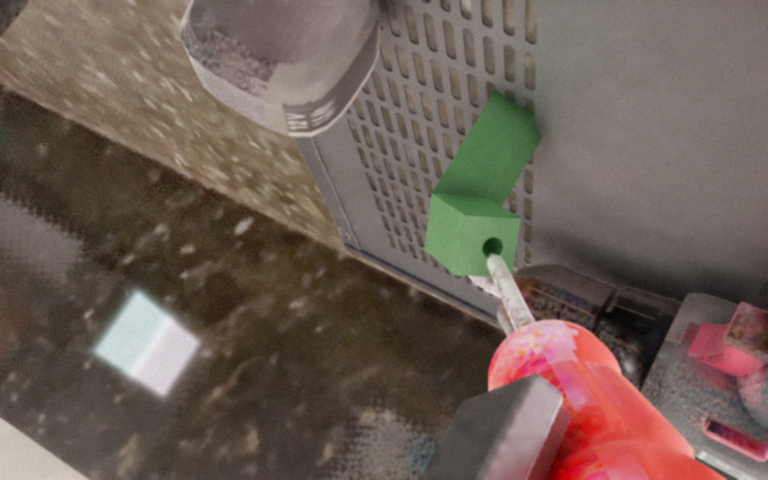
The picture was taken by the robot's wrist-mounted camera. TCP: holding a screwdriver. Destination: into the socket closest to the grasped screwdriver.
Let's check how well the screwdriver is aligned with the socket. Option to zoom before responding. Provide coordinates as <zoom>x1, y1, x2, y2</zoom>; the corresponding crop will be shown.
<zoom>460, 190, 580, 310</zoom>
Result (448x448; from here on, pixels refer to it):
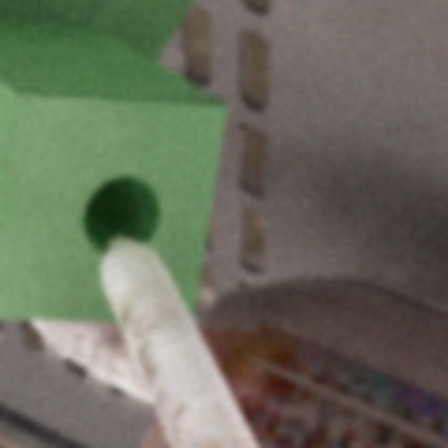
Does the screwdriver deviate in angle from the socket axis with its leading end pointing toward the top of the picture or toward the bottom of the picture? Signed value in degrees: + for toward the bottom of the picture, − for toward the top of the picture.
2
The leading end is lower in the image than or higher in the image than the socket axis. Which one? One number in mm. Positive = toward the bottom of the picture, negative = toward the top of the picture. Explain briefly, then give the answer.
Leading end at x=118, y=243, socket at x=121, y=216
Gap along the axis ≈ 2.0 mm
Pushed straight in, it lands at x=108, y=236
Its miss has a component of 18.9 px toward the bottom of the picture
Scale that way ≈ 12.33 px/mm
Offset = 18.9 / 12.33 = 1.5 mm
So: 1.5
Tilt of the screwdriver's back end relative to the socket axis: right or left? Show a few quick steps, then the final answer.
Leading end at x=118, y=243
30 mm back along its center line: x=170, y=354
If it were straight, that would be at x=292, y=366
The difference has a component of 115.5 px left
At about 13.47 px/mm, that's 115.5 / 13.47 = 8.6 mm
Its back end leans asin(8.6 / 30) = 17° that way, so its leading end points right
So: Left
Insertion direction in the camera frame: [-0.28, -0.26, 0.92]
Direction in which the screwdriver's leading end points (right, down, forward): [0.00, -0.23, 0.97]
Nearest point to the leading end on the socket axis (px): x=132, y=223
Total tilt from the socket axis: 17°
